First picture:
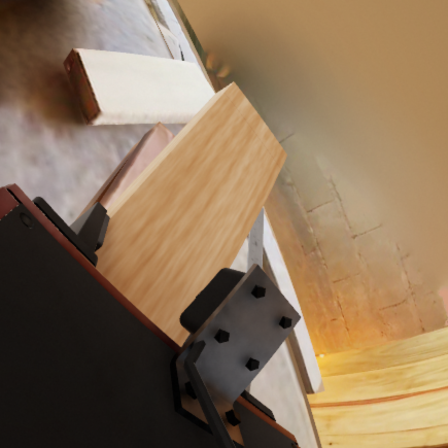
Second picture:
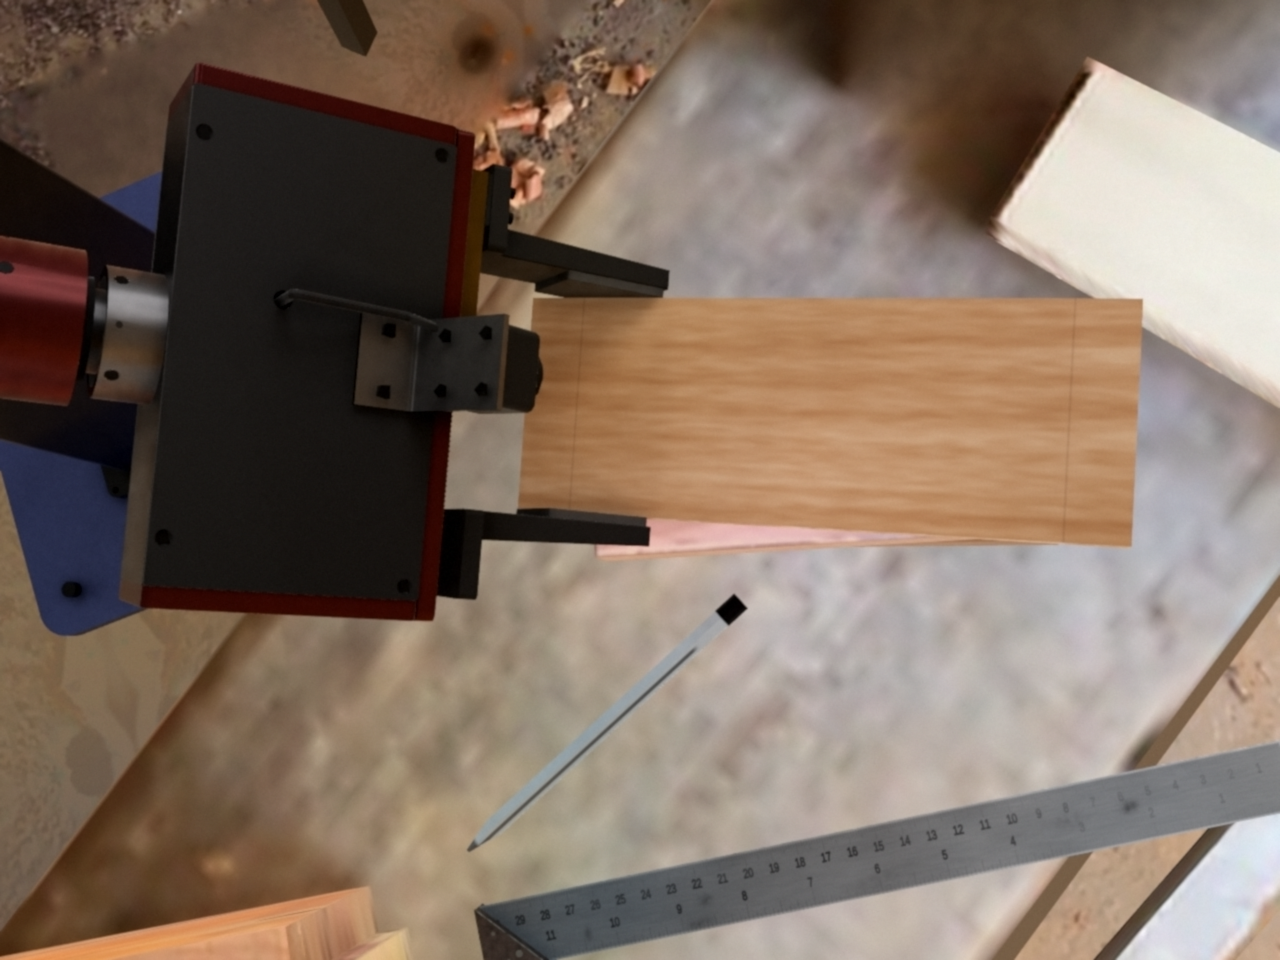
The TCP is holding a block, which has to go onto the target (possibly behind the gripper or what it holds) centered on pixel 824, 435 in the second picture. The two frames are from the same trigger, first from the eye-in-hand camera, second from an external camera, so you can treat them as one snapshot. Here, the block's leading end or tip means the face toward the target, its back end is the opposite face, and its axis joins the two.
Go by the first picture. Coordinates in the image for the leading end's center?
[184, 210]
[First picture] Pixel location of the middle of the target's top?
[158, 224]
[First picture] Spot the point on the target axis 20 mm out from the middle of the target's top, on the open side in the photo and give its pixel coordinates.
[176, 215]
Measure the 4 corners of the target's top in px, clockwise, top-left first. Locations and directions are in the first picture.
[159, 120], [222, 180], [155, 363], [48, 294]
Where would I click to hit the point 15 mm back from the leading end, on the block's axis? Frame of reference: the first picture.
[199, 205]
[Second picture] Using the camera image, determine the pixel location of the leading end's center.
[820, 419]
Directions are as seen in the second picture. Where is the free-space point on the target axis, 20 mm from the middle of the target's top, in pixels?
[823, 426]
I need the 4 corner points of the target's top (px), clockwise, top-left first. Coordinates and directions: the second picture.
[584, 347], [1061, 307], [1082, 529], [593, 558]
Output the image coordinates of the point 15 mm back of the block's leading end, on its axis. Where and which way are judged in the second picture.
[811, 414]
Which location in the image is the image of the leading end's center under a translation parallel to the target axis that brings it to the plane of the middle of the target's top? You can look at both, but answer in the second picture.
[821, 433]
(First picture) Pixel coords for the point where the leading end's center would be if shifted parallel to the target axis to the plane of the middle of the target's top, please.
[157, 224]
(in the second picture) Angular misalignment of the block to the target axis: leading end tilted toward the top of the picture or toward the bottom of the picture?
up
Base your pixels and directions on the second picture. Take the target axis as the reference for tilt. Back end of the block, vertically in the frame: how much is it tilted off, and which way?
2.8°, down
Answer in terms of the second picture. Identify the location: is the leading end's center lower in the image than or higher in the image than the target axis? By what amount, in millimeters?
0.6 mm higher
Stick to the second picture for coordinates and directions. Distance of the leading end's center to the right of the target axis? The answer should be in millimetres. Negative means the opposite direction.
-0.9
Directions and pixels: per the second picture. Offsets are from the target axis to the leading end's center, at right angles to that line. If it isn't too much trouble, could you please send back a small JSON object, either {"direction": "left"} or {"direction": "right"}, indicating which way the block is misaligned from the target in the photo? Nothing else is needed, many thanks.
{"direction": "left"}
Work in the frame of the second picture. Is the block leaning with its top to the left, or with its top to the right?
Top to the left
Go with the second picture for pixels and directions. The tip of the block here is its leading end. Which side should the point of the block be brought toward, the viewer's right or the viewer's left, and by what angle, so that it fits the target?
The viewer's left, 9.9°
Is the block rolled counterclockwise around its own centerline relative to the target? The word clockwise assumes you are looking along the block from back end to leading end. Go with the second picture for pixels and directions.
no
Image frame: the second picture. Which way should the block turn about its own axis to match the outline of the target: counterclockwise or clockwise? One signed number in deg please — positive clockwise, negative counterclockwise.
-7.6
